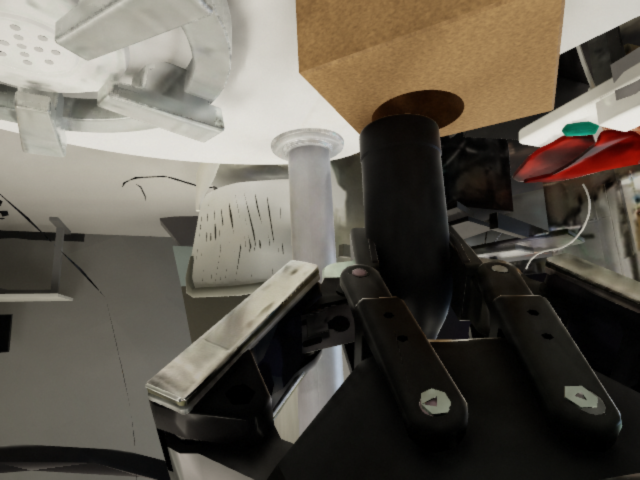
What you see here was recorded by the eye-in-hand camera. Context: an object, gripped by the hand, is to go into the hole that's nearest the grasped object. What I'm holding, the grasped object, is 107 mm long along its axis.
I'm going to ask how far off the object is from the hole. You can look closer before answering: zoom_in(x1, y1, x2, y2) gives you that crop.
zoom_in(250, 0, 620, 370)
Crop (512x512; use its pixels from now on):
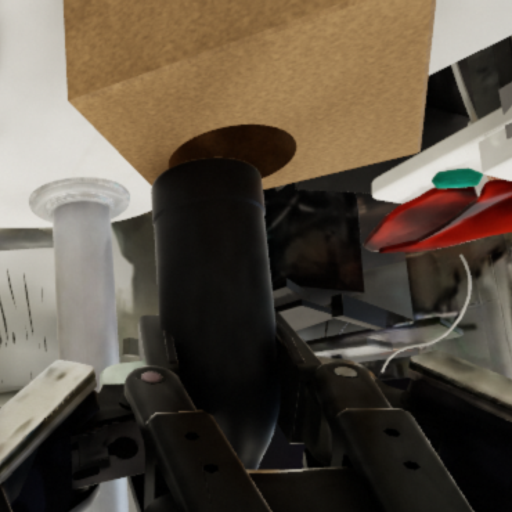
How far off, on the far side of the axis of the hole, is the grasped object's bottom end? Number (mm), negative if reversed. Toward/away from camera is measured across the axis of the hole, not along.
10
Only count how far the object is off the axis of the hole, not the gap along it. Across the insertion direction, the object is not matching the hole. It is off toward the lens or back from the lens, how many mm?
Back from the lens, 10 mm.
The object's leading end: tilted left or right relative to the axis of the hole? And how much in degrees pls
1° right
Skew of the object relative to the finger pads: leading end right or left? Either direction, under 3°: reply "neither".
neither
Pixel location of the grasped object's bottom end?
[205, 181]
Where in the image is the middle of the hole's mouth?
[231, 159]
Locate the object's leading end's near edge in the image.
[201, 155]
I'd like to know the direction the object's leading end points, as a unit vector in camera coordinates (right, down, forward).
[-0.03, -0.98, 0.19]
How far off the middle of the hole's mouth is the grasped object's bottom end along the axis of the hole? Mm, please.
1 mm
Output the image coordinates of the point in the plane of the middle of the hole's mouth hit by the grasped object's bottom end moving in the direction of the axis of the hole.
[204, 178]
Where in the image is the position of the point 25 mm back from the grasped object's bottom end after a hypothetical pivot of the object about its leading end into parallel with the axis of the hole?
[212, 262]
